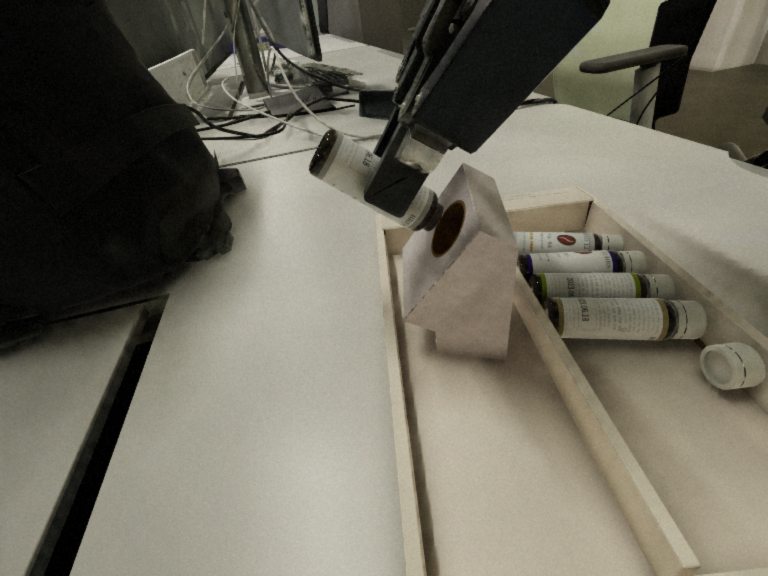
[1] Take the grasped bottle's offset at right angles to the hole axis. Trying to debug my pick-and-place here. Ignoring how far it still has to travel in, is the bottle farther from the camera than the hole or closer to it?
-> Farther
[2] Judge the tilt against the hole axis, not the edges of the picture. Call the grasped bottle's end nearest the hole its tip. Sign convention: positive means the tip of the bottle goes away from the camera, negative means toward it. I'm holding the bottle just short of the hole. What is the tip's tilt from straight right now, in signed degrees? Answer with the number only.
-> 2
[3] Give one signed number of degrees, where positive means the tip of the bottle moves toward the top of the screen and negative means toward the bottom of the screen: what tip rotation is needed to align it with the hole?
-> 6
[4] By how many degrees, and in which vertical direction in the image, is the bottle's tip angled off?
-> 6° down
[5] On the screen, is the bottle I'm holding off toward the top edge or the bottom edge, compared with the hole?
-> top
